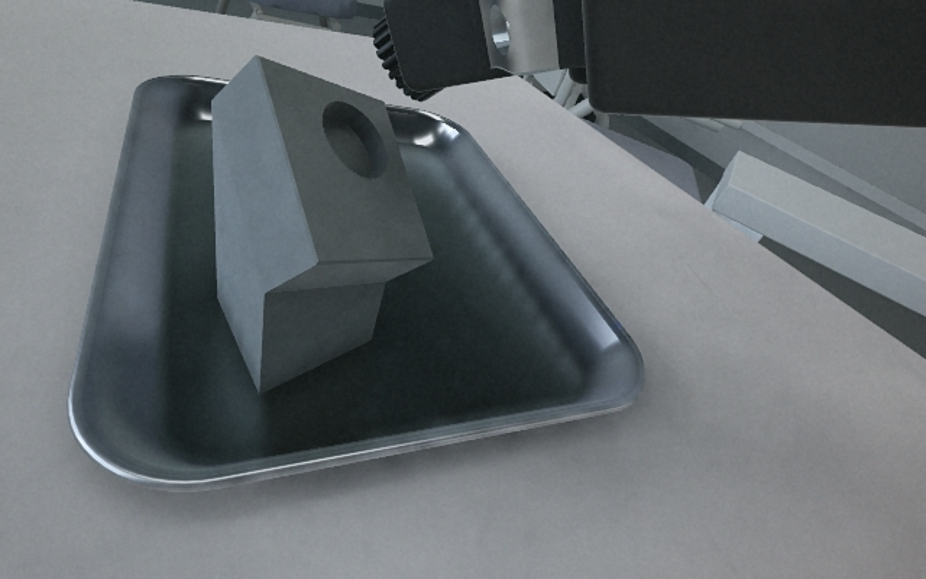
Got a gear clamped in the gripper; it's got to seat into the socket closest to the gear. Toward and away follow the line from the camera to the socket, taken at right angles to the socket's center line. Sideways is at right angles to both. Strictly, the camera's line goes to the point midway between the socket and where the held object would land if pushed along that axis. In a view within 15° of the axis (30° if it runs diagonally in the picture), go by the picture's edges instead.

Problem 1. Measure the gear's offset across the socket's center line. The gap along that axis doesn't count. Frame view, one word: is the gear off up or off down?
up

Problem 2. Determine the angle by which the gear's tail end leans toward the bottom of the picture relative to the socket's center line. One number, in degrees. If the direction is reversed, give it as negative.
1.7

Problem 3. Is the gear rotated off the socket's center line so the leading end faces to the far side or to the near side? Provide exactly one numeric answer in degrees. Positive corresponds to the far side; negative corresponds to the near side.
-1.5

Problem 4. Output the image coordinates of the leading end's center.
(401, 63)

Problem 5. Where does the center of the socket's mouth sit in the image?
(357, 140)

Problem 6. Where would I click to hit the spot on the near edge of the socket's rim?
(337, 156)

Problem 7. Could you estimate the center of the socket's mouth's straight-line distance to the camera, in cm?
14.7 cm

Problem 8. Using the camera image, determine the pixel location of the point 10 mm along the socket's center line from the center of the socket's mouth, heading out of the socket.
(381, 122)

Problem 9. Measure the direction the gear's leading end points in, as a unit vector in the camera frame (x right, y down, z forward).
[-0.81, 0.31, 0.50]

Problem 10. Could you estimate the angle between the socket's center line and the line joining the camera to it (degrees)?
55.2 degrees

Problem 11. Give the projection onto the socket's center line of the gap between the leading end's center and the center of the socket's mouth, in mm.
22 mm

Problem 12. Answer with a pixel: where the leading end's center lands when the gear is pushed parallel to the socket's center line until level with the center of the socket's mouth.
(346, 107)

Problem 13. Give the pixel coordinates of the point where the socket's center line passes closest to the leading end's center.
(413, 99)
